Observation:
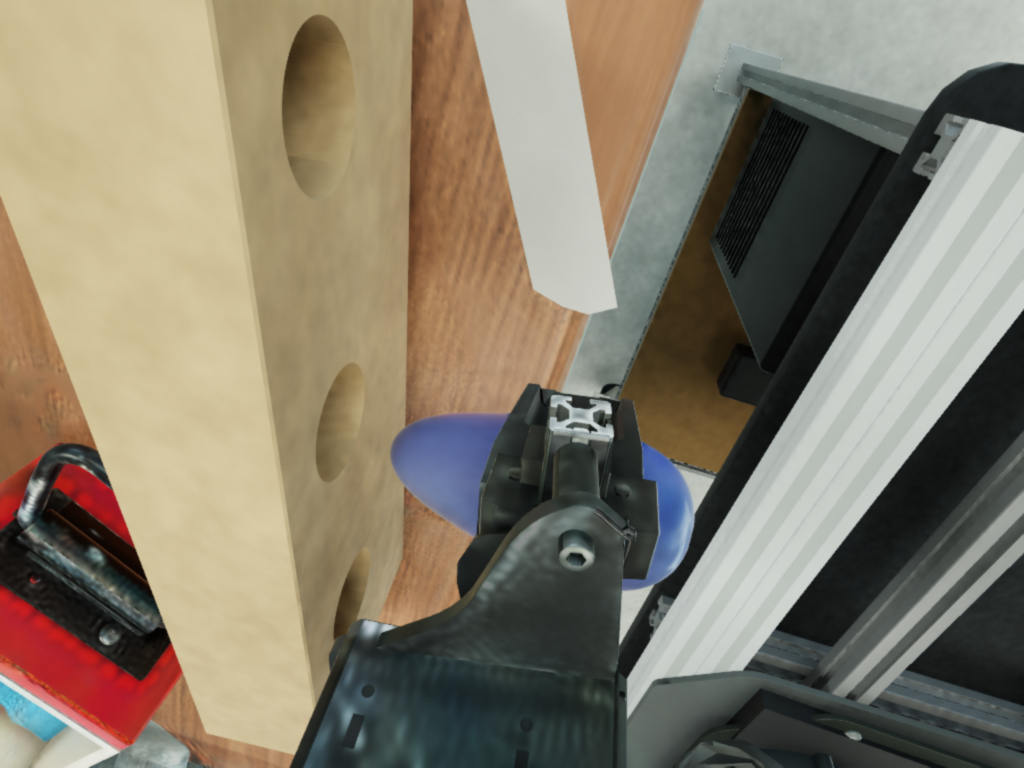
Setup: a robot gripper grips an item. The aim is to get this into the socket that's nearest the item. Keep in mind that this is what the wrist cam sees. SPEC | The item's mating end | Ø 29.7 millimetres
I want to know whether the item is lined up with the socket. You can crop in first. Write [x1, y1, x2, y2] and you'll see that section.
[170, 168, 770, 768]
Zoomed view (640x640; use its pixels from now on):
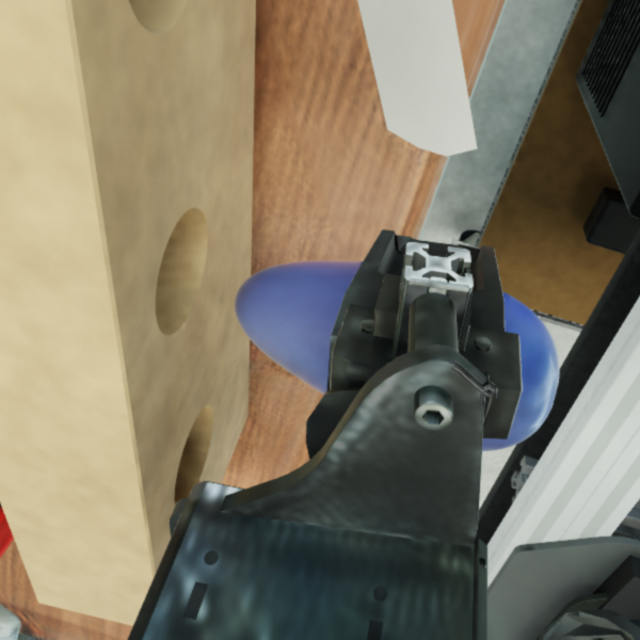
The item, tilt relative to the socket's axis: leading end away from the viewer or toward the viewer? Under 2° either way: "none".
away
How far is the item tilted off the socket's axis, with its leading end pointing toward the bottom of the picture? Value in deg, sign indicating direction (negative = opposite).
-5
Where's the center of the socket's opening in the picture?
[183, 271]
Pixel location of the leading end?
[239, 295]
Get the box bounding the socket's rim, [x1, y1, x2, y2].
[155, 207, 207, 335]
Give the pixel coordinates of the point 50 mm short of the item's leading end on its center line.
[422, 351]
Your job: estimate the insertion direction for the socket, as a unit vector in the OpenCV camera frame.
[-0.98, -0.19, 0.07]
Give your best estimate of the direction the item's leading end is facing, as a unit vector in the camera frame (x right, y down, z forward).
[-0.92, -0.23, 0.31]
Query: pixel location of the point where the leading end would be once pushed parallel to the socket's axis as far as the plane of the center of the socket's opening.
[184, 283]
